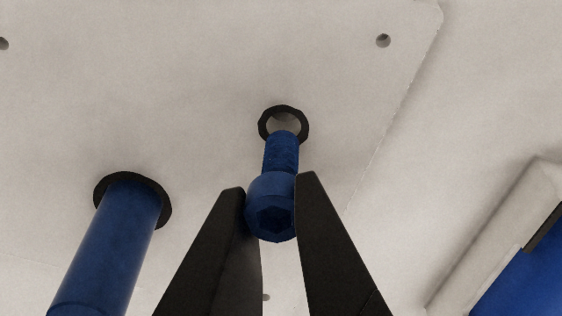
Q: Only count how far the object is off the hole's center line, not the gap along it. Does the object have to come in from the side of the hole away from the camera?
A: Yes
